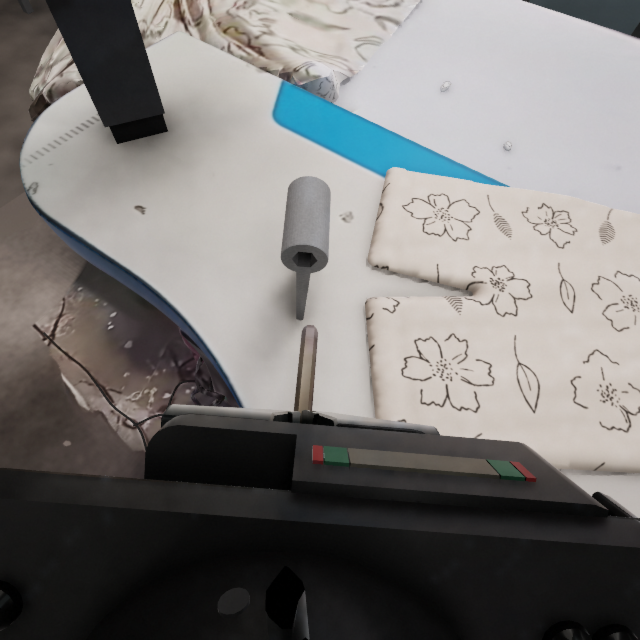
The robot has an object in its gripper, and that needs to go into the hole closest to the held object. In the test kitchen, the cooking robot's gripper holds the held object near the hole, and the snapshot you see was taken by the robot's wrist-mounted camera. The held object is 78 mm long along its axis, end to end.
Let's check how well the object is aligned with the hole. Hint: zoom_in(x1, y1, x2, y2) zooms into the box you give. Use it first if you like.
zoom_in(210, 220, 410, 420)
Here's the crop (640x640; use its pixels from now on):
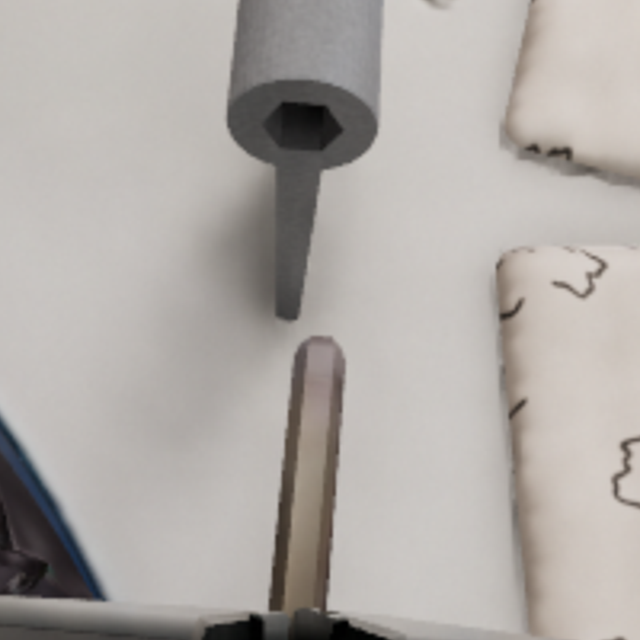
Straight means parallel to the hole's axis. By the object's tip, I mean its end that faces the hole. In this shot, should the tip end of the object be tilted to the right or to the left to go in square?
It should be tilted to the left.
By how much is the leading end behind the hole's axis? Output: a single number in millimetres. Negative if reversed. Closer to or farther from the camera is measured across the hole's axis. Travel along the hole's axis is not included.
2
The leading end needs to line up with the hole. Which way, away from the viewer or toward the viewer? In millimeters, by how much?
2 mm toward
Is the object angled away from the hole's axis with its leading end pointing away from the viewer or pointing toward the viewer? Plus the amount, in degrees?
1 deg away
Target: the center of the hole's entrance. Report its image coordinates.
(302, 127)
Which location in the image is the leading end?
(321, 344)
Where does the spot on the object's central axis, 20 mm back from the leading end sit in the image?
(308, 489)
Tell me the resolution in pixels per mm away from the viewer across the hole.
4.3
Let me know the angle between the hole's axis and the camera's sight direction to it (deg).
53
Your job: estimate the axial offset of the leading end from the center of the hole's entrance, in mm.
33
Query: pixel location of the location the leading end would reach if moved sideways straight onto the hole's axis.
(287, 334)
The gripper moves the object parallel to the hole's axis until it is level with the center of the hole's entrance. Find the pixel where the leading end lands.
(332, 139)
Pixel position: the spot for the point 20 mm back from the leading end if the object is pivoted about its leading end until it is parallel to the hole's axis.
(312, 490)
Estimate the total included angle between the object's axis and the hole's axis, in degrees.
2
